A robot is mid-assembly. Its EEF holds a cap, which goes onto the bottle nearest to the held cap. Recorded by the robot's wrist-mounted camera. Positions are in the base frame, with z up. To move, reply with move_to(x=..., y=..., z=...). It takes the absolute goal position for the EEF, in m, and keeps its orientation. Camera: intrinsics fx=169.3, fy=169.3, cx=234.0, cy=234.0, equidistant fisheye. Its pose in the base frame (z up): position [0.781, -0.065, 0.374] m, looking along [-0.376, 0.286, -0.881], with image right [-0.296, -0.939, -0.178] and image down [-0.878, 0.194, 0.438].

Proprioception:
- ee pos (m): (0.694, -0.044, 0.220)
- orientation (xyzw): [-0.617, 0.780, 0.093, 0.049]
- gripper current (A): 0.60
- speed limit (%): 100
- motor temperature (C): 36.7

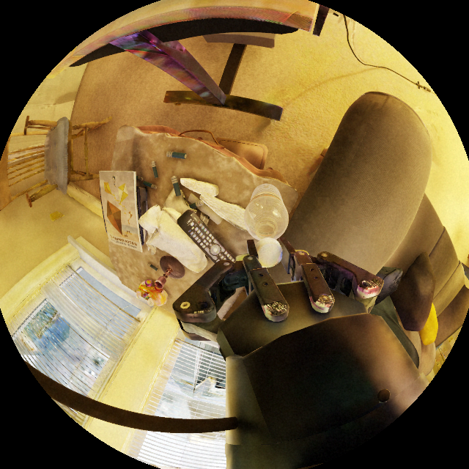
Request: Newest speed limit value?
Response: 100%
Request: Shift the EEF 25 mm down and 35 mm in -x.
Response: move_to(x=0.659, y=-0.044, z=0.195)
